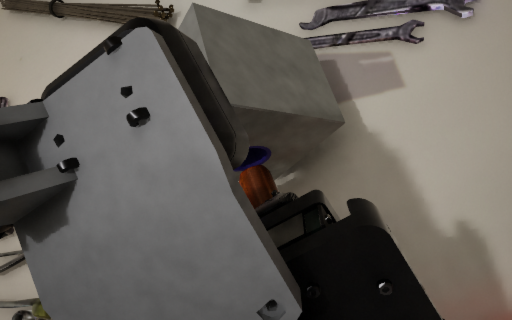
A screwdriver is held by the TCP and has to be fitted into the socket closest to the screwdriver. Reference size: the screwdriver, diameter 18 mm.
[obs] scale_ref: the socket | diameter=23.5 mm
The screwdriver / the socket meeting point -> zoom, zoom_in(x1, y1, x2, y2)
zoom_in(210, 120, 310, 220)
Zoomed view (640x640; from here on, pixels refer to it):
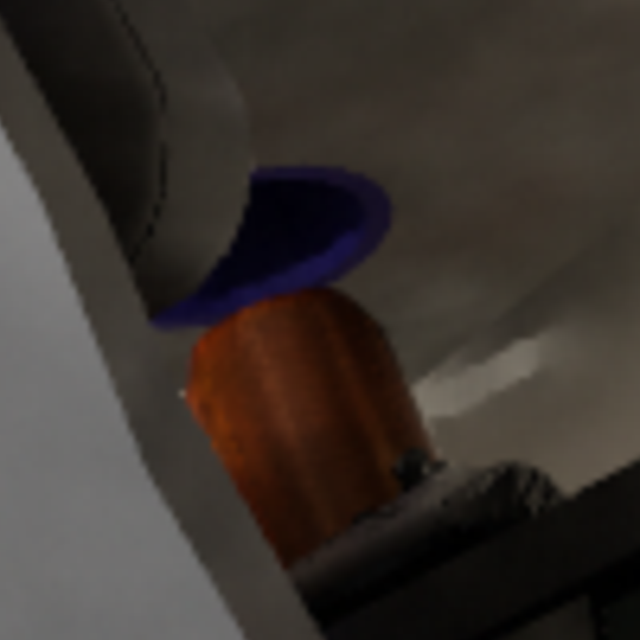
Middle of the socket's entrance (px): (231, 251)
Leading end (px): (270, 334)
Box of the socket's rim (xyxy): [91, 178, 369, 318]
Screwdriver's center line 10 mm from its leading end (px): (315, 438)
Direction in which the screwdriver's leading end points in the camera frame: [-0.36, -0.83, 0.42]
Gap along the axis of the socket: 6 mm
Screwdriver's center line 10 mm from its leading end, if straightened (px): (301, 443)
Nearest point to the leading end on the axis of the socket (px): (250, 317)
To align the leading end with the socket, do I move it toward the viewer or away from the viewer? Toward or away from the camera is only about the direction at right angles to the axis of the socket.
Toward
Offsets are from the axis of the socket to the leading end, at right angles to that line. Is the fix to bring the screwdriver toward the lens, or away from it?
Toward the lens, 4 mm.
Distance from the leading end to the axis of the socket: 4 mm
